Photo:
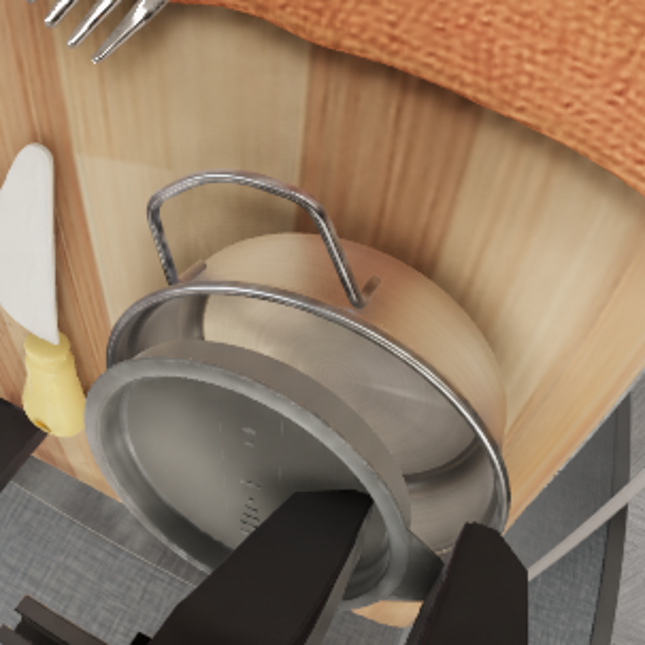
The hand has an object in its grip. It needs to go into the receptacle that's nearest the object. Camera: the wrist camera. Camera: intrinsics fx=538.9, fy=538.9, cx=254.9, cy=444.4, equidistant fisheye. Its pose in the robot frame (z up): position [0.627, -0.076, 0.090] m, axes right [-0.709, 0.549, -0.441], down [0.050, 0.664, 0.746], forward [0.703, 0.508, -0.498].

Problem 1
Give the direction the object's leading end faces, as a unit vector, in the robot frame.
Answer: [0.07, 0.11, -0.99]
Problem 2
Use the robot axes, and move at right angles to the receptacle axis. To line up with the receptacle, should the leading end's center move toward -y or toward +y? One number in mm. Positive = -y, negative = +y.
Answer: -14.2
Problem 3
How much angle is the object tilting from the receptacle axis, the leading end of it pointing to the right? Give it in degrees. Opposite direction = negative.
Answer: 2
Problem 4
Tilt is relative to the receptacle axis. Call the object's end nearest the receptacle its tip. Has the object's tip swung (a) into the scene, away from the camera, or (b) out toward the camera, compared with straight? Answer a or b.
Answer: a
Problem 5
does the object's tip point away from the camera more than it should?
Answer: yes
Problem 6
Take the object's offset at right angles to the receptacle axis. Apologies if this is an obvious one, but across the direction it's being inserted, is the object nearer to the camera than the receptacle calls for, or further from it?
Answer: nearer
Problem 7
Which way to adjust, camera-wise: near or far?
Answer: Far.
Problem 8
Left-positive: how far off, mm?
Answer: 5.6 mm
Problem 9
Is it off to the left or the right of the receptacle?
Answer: left
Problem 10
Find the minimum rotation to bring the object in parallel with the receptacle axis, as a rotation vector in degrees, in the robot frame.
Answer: [-6, 4, 0]
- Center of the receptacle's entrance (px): [287, 468]
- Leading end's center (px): [251, 476]
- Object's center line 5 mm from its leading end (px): [238, 496]
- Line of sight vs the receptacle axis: 61°
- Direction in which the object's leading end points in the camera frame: [0.45, -0.67, 0.59]
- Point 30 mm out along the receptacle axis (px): [225, 583]
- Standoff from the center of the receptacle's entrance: 14.1 mm
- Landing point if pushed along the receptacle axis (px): [283, 420]
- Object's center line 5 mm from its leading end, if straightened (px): [239, 498]
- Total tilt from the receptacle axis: 7°
